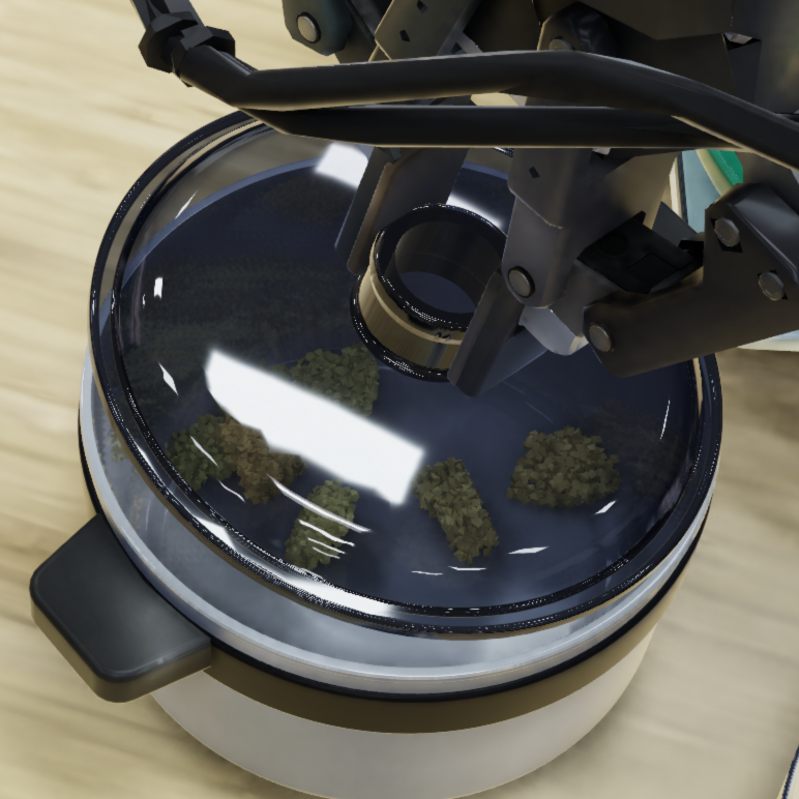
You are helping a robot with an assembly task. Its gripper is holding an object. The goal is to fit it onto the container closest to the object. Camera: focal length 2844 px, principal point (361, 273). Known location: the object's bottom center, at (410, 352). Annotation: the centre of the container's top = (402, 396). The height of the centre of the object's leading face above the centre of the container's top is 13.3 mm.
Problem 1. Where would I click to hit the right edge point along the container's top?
(723, 442)
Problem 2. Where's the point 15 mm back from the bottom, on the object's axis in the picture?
(431, 306)
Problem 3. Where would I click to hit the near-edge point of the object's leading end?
(371, 629)
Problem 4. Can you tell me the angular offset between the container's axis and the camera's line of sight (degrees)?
36
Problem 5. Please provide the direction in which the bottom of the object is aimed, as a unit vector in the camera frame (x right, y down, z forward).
[-0.25, 0.59, 0.77]
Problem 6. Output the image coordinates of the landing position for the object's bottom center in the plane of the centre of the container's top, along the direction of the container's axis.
(404, 392)
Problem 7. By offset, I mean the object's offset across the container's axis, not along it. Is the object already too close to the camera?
No
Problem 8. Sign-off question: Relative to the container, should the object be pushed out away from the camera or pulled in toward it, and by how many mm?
In toward the camera, 1 mm
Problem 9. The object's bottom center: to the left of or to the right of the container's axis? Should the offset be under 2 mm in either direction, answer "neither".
neither
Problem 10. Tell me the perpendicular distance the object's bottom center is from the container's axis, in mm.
1
